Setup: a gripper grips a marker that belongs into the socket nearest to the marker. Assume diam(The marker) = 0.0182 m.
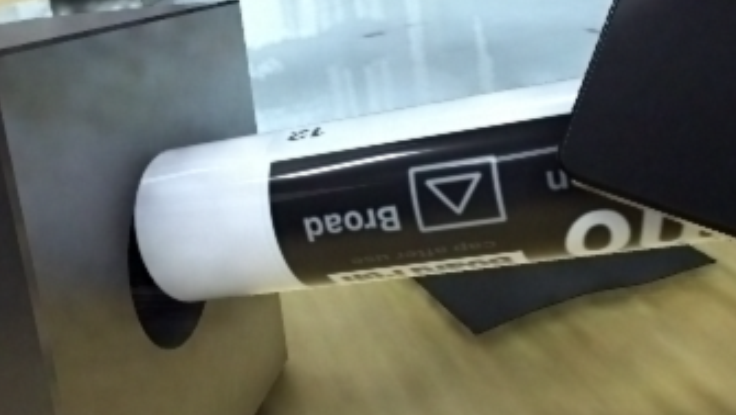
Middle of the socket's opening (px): (173,255)
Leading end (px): (180,225)
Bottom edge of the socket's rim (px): (174,348)
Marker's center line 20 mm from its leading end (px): (331,203)
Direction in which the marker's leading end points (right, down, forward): [-0.91, 0.15, 0.38]
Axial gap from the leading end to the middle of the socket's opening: 2 mm
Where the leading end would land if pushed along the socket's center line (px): (162,225)
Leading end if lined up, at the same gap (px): (191,255)
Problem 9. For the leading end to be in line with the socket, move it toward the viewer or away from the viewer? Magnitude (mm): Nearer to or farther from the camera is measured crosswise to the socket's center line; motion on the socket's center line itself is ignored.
Away, 3 mm
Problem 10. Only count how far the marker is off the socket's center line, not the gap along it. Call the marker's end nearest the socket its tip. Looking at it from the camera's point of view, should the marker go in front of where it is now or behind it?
behind
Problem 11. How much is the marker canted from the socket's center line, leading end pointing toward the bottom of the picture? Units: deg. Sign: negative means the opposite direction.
5
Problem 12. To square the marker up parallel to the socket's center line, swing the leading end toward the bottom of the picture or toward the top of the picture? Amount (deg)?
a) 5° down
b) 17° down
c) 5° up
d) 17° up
c
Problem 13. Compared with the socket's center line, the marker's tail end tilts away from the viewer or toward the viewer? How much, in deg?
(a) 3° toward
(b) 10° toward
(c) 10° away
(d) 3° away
b
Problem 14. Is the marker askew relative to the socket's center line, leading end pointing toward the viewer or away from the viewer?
Away
